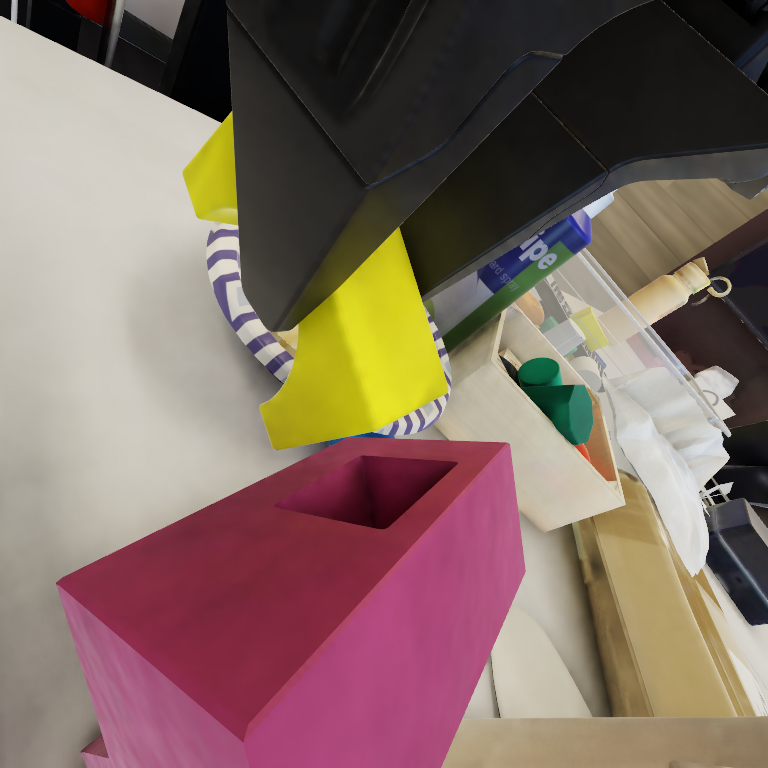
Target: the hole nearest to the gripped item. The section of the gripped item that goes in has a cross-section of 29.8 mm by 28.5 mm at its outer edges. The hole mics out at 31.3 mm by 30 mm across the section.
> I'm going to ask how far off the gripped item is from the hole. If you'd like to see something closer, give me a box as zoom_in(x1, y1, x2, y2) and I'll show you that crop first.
zoom_in(170, 190, 530, 550)
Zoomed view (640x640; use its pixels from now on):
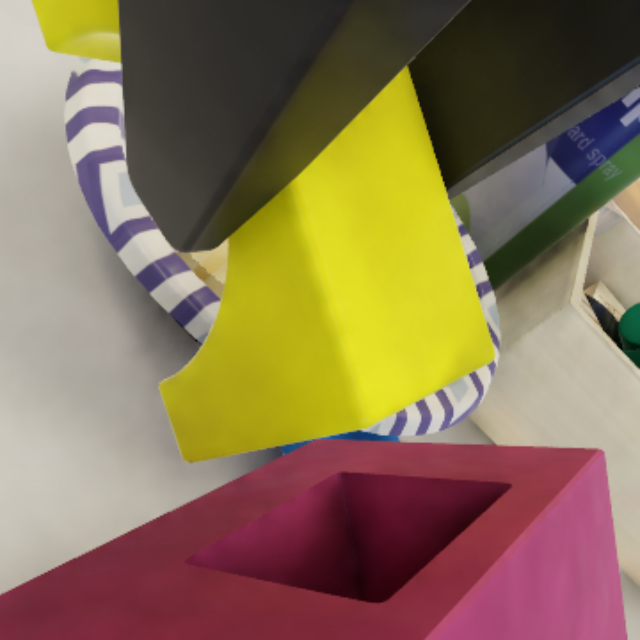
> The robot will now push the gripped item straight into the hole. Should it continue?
No. Swing the gripped item's rear end 8° right and 6° to the near side, pivoting on its leading end. Move the gripped item 1 mm left and 1 mm to the far side. Then push it straight in.
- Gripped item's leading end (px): (348,411)
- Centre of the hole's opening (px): (355,521)
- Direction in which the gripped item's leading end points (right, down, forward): [0.30, 0.95, 0.03]
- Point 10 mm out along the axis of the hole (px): (341,445)
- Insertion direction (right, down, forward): [0.16, 0.98, 0.13]
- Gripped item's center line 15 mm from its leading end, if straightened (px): (326,289)
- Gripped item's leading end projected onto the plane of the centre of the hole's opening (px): (367,522)
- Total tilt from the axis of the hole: 10°
